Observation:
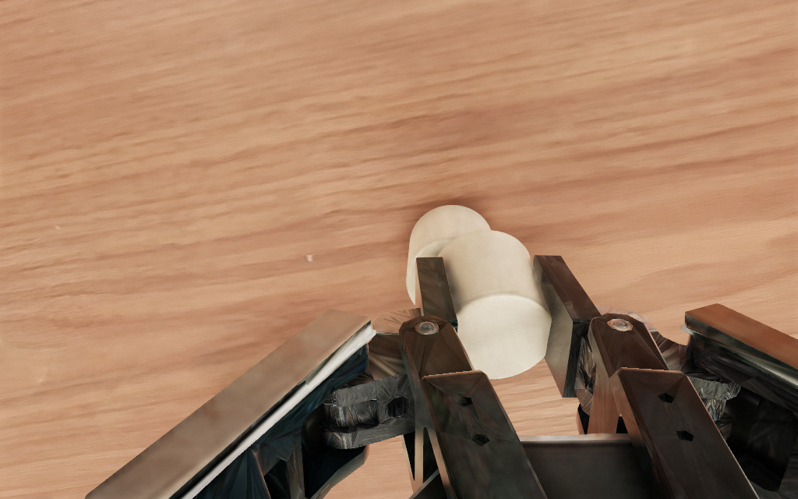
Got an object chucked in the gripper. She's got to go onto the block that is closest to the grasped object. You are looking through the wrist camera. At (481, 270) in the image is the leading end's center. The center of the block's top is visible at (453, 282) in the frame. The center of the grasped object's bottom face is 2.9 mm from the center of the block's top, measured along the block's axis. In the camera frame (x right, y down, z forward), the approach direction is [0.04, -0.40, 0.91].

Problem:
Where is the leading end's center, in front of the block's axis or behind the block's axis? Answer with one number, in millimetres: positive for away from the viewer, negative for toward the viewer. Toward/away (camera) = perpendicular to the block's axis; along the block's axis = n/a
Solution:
-4.2
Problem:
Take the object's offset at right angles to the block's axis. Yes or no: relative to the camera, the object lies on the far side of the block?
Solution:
No
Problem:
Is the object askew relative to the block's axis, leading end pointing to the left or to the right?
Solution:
left
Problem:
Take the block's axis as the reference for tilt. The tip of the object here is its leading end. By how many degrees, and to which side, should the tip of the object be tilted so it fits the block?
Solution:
2.1° to the right
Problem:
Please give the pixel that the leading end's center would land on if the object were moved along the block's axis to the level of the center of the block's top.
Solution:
(480, 266)
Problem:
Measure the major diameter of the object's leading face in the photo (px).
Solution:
99
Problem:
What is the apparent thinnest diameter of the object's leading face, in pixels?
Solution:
78
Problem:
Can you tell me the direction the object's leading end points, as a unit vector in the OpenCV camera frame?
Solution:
[-0.03, -0.55, 0.83]
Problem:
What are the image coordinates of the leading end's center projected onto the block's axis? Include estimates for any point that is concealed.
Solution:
(454, 286)
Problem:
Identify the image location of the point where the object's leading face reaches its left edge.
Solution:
(432, 278)
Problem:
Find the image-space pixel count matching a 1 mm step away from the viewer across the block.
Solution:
3.0
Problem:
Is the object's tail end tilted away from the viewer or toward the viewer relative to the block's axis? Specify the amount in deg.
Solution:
10.3 degrees away
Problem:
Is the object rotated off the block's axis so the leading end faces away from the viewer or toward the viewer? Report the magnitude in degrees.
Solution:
10.3 degrees toward
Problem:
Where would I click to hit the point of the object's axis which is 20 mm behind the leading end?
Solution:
(492, 314)
